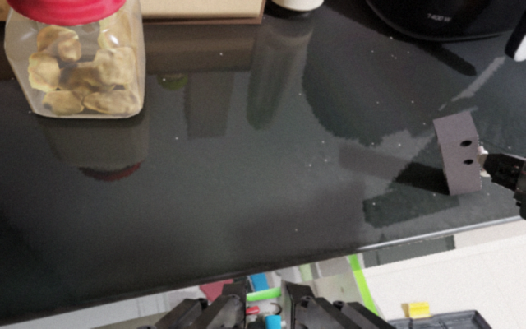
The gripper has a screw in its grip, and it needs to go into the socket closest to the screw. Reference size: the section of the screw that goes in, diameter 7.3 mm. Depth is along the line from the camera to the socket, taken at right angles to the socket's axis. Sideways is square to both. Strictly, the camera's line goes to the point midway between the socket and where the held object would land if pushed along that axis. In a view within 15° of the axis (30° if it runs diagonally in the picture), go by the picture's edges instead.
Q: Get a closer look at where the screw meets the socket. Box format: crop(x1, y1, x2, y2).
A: crop(410, 80, 510, 180)
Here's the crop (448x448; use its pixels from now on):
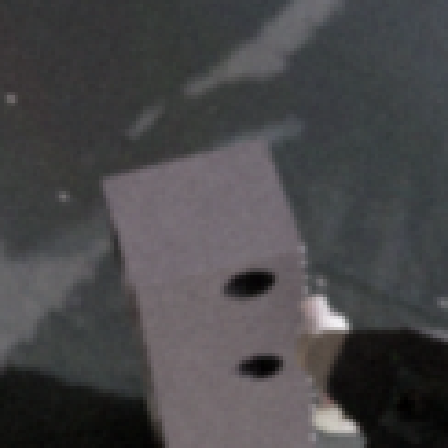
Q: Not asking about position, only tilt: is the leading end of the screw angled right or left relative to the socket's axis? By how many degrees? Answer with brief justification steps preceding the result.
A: Leading end at [312, 300]
10 mm back along its center line: [329, 349]
If it were straight, that would be at [330, 348]
The difference has a component of 1.0 px left
At about 6.8 px/mm, that's 1.0 / 6.8 = 0.1 mm
Its tail end leans asin(0.1 / 10) = 1° that way, so its leading end points right
Answer: right, 1°
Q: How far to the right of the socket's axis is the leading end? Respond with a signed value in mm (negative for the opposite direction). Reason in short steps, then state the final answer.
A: Leading end at [312, 300], socket at [249, 285]
Gap along the axis ≈ 6.8 mm
Pushed straight in, it lands at [301, 269]
Its miss has a component of 54.8 px right
Scale that way ≈ 6.49 px/mm
Offset = 54.8 / 6.49 = 8.4 mm
Answer: 8.4
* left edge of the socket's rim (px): [223, 292]
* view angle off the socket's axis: 57°
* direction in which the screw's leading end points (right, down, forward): [0.04, -0.84, 0.55]
